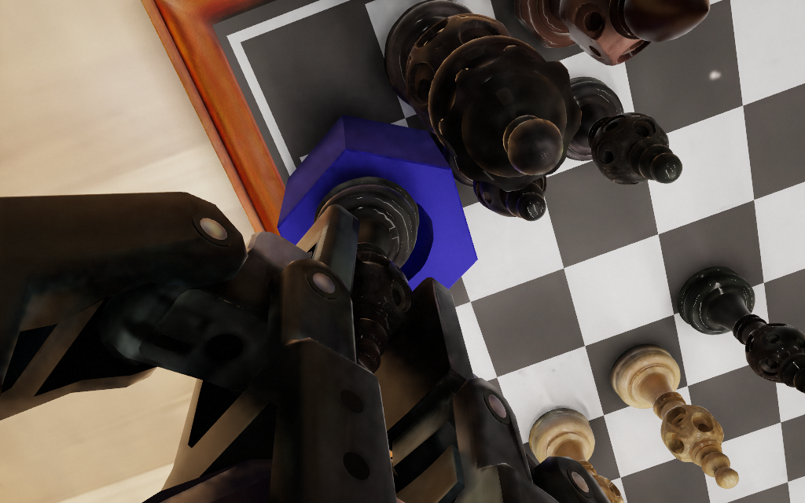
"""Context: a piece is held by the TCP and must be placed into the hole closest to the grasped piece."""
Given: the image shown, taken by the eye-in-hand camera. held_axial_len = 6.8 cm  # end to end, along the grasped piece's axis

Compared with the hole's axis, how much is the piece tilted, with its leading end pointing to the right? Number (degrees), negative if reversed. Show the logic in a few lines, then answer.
Leading end at (368, 226)
50 mm back along its center line: (364, 314)
If it were straight, that would be at (380, 311)
The difference has a component of 16.8 px to the left
At about 4.77 px/mm, that's 16.8 / 4.77 = 3.5 mm
Its tail end leans asin(3.5 / 50) = 4° that way, so its leading end points to the right
=> 4
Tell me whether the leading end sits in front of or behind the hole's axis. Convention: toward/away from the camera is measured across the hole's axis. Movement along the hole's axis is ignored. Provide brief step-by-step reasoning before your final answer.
Leading end at (368, 226), hole at (380, 244)
Gap along the axis ≈ 4.6 mm
Pushed straight in, it lands at (367, 220)
Its miss has a component of 25.9 px toward the viewer
Scale that way ≈ 3.18 px/mm
Offset = 25.9 / 3.18 = 8.1 mm
=> In front
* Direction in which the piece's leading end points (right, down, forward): [-0.03, -0.41, 0.91]
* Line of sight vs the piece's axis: 22°
